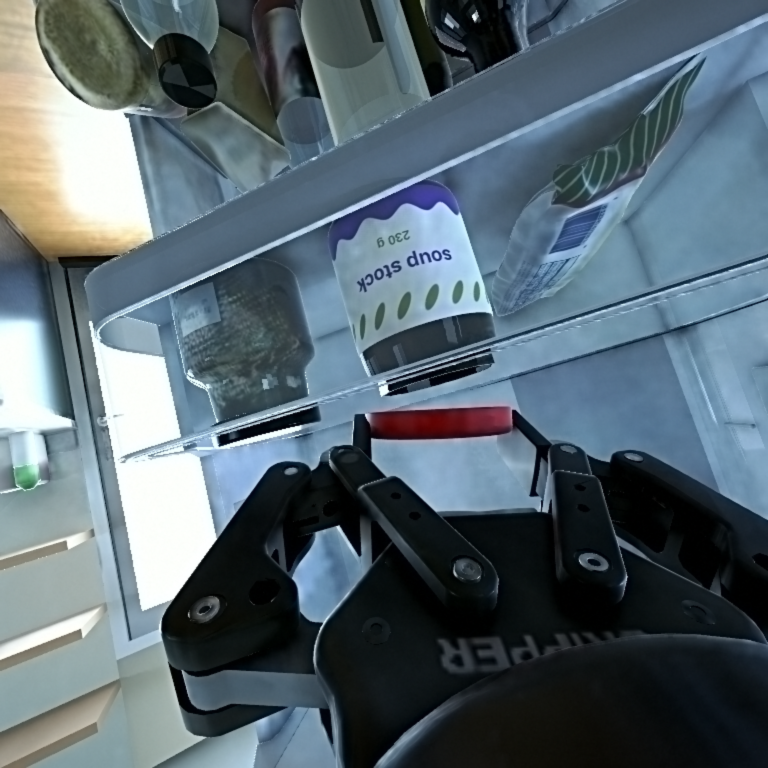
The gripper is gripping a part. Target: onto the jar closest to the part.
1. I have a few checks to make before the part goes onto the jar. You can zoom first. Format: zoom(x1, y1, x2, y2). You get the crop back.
zoom(300, 270, 590, 560)
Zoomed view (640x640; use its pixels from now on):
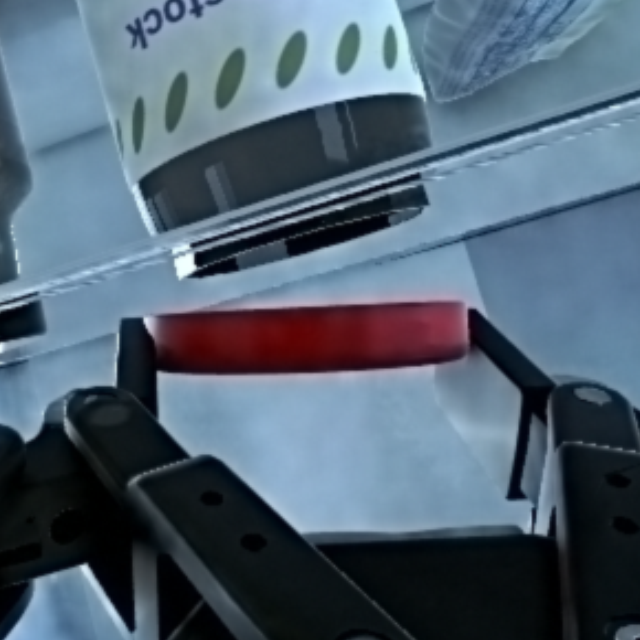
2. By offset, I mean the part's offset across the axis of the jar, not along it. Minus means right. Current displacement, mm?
4 mm
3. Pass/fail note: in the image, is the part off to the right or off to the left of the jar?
Off to the left
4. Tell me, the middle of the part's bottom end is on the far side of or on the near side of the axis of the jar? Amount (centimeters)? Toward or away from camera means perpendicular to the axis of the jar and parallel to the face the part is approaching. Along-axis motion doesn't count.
Hard to tell from this view: probably between 3.1 cm to the near side and 0.4 cm to the near side. A closer look or another angle would help.
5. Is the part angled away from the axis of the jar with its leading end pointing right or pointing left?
Right
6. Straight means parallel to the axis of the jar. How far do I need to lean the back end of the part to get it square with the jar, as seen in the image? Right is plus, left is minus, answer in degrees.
12°
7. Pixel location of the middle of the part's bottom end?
[300, 307]
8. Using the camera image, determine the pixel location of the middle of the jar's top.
[303, 246]
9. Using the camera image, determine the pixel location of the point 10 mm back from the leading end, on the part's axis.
[303, 357]
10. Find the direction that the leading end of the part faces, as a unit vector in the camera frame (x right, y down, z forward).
[-0.05, -1.00, 0.08]
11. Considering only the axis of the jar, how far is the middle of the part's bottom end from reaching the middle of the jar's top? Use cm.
1.3 cm
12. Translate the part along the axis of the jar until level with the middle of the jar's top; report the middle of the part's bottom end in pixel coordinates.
[283, 246]
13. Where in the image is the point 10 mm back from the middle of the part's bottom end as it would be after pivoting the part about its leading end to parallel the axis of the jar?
[313, 355]
